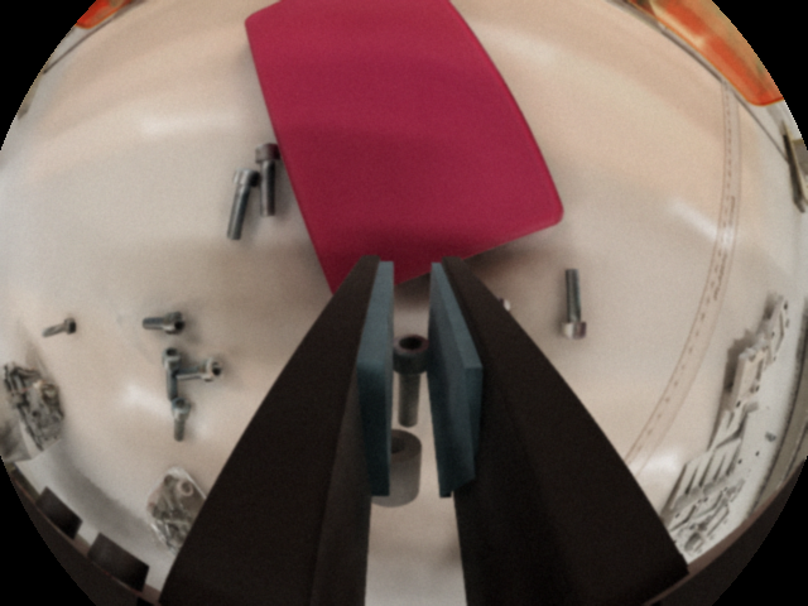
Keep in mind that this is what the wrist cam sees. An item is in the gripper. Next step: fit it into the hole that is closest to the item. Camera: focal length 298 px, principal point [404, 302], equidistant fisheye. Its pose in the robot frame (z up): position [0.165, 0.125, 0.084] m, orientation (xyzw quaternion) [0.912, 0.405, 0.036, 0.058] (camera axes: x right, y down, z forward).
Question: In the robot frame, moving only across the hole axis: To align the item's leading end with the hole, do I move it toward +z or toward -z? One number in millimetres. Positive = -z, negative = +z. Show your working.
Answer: Move to the right ≈ -4.6 mm, along [0.68, 0.73, 0.01]
Move further from the camera ≈ -7.9 mm, along [0.01, 0.01, -1.00]
z: -4.6 × 0.01 + -7.9 × -1.0 = 7.9 mm
So: -7.9
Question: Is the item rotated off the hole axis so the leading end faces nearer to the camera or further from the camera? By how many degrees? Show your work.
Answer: If it were straight, the item would be seen about 59° from end-on
It's seen about 44° from end-on
Its tail end leans 59 - 44 = 15° nearer to the camera, so its leading end points further from the camera
So: further, 15°
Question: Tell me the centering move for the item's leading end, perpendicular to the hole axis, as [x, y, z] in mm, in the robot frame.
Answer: [-3.2, -3.4, 7.9]
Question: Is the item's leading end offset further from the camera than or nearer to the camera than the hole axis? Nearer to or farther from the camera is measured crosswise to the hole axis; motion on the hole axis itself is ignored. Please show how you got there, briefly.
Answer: Leading end at [407, 421], hole at [390, 444]
Gap along the axis ≈ 2.6 mm
Pushed straight in, it lands at [407, 429]
Its miss has a component of 15.6 px further from the camera
Scale that way ≈ 1.97 px/mm
Offset = 15.6 / 1.97 = 7.9 mm
So: further
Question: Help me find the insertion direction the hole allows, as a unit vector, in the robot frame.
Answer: [0.73, -0.68, 0.00]
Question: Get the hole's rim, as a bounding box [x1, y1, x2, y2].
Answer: [375, 436, 406, 453]
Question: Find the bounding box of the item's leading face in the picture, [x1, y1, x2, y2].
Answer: [398, 414, 417, 428]
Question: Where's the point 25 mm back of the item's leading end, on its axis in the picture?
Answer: [410, 346]
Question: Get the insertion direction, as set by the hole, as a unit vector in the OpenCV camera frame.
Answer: [-0.02, 0.99, 0.13]
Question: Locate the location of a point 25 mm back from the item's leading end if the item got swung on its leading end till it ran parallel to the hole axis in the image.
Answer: [409, 335]
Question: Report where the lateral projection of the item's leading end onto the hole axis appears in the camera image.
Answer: [390, 436]
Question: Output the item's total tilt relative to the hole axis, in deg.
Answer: 16°
